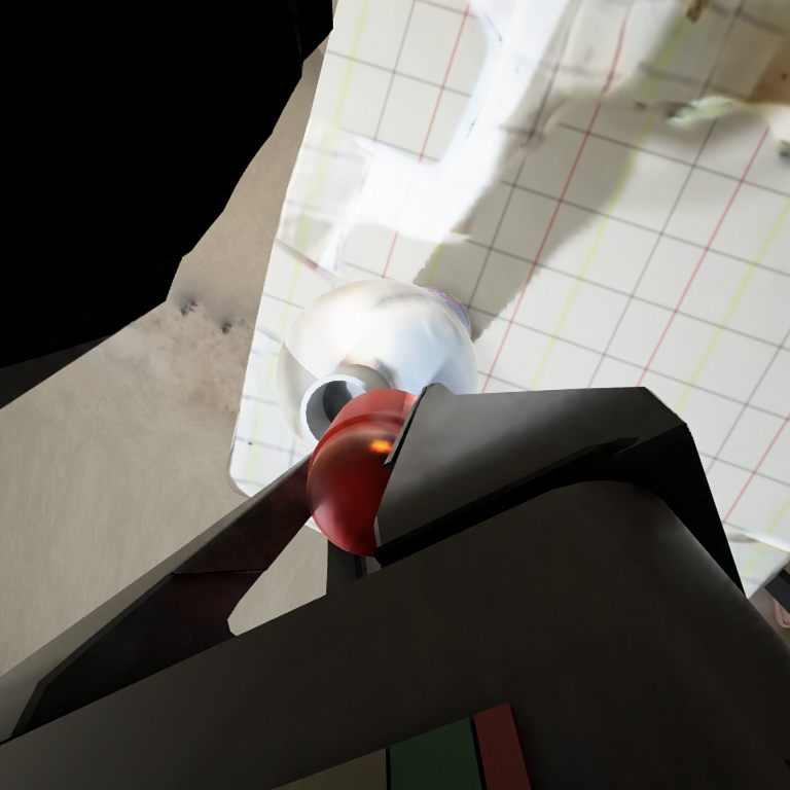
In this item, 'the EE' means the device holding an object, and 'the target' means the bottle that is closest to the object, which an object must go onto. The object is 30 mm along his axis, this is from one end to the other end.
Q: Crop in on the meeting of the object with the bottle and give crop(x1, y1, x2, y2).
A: crop(200, 250, 520, 570)
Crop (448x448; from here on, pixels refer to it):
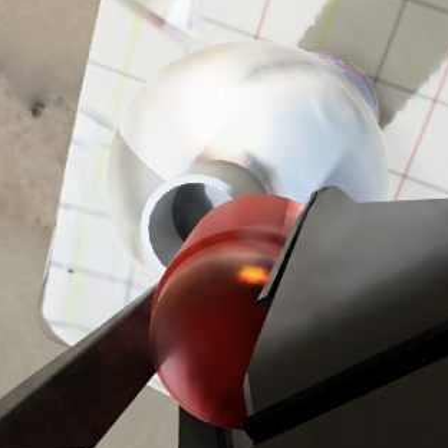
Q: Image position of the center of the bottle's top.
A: (197, 233)
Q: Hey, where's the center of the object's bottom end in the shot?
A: (264, 269)
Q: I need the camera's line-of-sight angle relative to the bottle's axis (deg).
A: 23 degrees
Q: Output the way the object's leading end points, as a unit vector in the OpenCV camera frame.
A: [0.09, -0.26, 0.96]
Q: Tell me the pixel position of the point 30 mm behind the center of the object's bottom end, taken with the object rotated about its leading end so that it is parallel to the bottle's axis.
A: (222, 346)
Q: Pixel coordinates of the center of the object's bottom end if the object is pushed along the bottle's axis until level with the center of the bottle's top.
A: (270, 258)
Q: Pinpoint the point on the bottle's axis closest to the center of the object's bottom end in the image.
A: (187, 243)
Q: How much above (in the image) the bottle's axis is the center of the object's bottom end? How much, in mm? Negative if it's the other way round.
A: -4.1
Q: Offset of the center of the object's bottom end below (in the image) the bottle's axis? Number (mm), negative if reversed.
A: 4.1
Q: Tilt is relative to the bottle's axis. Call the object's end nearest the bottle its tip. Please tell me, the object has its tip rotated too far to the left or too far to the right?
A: Too far to the left.
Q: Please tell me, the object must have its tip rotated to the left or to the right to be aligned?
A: To the right.
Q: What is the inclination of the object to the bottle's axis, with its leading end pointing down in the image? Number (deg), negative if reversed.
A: -1
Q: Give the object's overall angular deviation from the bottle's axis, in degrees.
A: 5 degrees
